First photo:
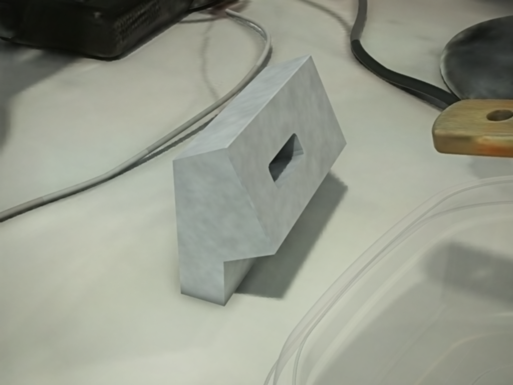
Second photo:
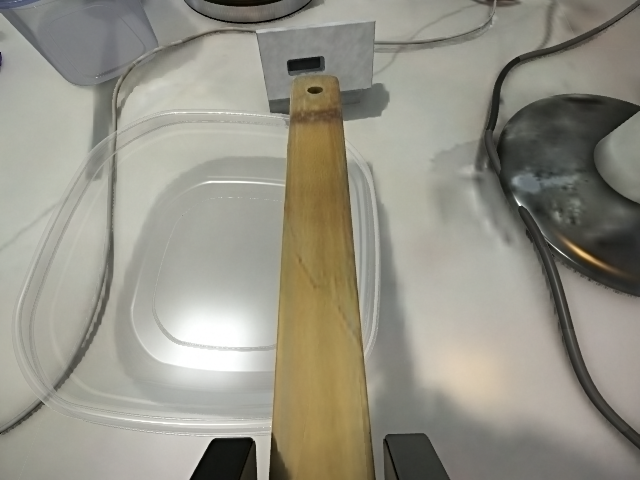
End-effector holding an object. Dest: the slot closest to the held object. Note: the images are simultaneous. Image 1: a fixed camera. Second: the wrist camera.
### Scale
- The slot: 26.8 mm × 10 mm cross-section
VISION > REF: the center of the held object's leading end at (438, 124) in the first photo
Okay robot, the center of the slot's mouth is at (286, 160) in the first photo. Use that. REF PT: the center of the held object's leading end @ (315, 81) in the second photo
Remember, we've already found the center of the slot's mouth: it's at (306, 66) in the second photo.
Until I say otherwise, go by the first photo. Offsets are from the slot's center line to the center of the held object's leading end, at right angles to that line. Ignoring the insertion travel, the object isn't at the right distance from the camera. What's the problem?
It's too close to the camera.
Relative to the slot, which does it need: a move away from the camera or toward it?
away
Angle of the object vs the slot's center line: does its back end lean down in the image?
yes
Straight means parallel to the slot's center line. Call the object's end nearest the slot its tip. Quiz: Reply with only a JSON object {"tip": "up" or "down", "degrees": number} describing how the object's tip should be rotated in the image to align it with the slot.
{"tip": "down", "degrees": 14.4}
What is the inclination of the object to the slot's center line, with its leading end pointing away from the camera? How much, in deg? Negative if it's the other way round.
5.2
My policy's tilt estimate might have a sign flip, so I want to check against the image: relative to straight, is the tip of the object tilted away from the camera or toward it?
The tip is tilted away from the camera.
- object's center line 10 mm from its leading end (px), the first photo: (470, 126)
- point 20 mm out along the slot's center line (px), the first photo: (337, 149)
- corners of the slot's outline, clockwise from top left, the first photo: (294, 131), (305, 154), (278, 191), (267, 166)
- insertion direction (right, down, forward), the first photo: [-0.83, 0.16, 0.53]
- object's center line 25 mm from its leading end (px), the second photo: (315, 104)
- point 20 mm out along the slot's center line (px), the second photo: (310, 71)
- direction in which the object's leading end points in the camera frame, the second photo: [-0.02, -0.80, 0.60]
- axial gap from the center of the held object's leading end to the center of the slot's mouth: 5.7 cm
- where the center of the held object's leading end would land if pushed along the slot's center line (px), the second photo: (300, 62)
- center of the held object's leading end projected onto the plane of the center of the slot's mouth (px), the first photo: (280, 159)
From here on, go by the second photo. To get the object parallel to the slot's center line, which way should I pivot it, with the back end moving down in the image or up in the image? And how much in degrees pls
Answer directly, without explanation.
11.9 degrees up
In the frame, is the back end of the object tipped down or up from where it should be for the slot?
down
